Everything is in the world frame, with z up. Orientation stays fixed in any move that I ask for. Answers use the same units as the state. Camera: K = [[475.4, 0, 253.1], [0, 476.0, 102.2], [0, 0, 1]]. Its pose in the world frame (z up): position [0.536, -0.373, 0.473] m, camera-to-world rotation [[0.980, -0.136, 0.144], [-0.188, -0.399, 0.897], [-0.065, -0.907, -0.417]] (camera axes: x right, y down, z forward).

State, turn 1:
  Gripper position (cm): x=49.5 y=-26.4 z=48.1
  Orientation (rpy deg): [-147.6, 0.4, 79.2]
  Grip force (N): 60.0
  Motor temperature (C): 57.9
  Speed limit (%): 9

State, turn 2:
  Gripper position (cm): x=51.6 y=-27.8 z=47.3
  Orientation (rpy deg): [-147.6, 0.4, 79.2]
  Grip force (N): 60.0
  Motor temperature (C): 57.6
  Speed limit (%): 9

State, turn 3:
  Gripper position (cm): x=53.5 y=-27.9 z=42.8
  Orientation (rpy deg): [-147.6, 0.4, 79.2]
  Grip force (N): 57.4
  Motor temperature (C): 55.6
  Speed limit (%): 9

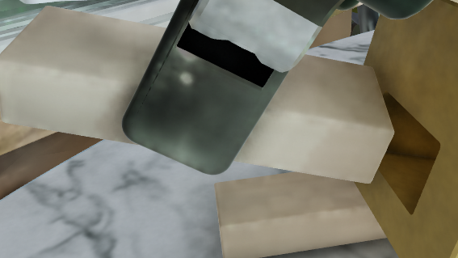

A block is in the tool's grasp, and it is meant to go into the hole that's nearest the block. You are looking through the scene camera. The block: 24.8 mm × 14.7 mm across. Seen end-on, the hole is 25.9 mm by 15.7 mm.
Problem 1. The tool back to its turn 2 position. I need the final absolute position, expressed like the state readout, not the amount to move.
x=51.6 y=-27.8 z=47.3

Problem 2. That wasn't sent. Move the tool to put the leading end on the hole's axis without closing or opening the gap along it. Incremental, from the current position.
x=-0.1 y=-0.8 z=-0.1

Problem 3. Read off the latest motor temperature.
55.6 C
